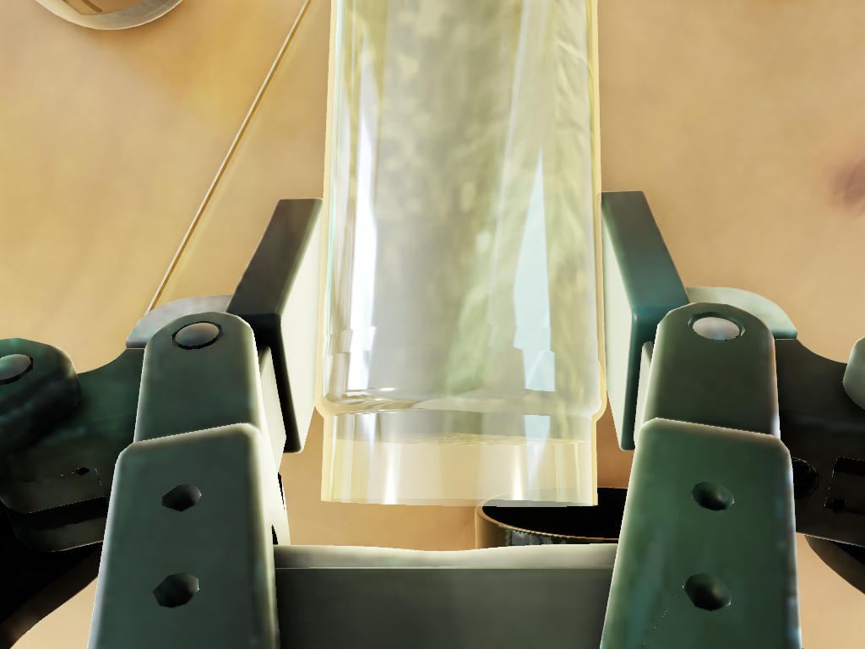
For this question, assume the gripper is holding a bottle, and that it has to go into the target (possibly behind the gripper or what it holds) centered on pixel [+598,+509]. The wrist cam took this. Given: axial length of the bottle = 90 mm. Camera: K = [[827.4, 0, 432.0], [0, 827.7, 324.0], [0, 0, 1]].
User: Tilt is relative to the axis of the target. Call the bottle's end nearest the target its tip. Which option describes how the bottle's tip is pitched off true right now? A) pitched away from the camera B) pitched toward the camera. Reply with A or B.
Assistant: B

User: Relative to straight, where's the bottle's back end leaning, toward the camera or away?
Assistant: It's leaning away from the camera.

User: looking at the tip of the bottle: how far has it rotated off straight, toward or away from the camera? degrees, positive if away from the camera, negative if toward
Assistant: -10°

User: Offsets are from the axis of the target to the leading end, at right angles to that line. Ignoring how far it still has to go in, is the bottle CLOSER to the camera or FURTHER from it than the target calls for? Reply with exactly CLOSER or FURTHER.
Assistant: CLOSER

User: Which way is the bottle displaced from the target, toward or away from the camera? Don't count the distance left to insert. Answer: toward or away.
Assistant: toward

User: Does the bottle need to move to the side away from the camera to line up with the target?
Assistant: Yes

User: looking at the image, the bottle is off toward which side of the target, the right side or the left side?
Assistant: the left side
